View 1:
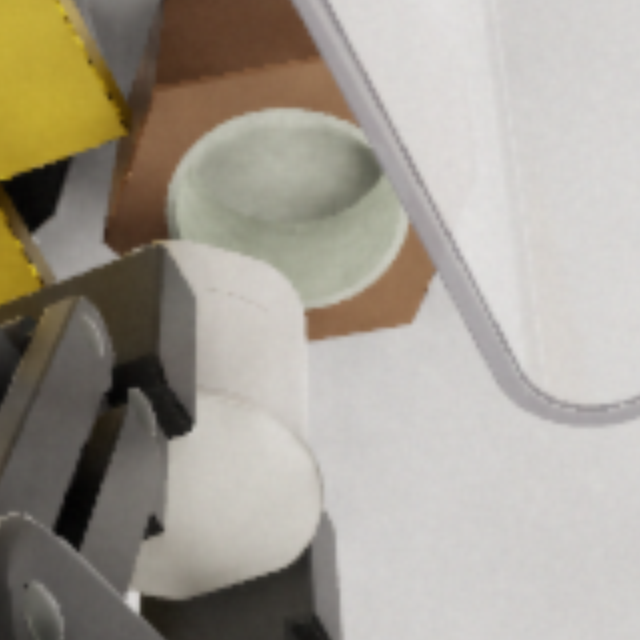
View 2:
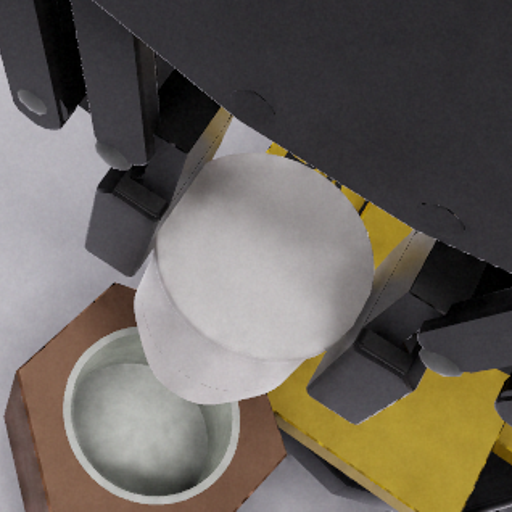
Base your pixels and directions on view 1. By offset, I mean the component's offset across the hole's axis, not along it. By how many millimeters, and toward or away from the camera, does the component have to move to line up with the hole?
4 mm toward the camera.
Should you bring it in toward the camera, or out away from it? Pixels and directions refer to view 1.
In toward the camera
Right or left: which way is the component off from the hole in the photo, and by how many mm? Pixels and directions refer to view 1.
Left, 9 mm
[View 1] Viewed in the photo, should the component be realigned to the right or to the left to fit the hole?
Right
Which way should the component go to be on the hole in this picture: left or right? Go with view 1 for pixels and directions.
right
